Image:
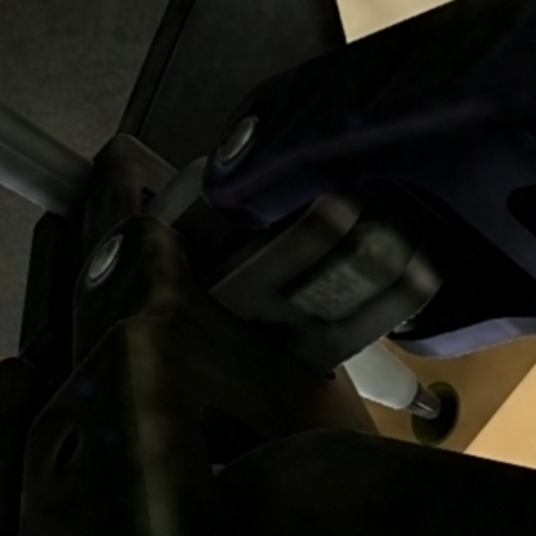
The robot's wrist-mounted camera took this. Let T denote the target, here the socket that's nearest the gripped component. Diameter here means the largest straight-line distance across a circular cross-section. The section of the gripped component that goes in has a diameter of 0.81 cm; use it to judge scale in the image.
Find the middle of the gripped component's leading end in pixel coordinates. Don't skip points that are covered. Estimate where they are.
[433, 408]
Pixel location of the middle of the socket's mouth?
[435, 413]
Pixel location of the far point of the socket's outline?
[417, 403]
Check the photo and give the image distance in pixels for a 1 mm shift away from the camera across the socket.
4.1
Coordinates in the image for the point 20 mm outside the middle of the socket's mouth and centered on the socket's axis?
[356, 369]
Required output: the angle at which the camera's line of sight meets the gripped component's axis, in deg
44.0°
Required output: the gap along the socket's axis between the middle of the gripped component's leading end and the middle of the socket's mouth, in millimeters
2.5 mm
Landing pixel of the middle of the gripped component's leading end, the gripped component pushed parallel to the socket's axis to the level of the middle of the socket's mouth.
[442, 413]
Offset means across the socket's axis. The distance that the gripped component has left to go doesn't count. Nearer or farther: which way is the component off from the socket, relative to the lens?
Nearer
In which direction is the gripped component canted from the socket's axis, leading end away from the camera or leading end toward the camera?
Away
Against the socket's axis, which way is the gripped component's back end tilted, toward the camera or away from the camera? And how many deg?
Toward, 2.3°
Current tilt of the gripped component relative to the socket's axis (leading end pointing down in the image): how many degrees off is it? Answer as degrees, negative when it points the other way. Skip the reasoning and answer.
1.6
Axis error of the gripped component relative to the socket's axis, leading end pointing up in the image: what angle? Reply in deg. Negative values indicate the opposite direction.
-1.6
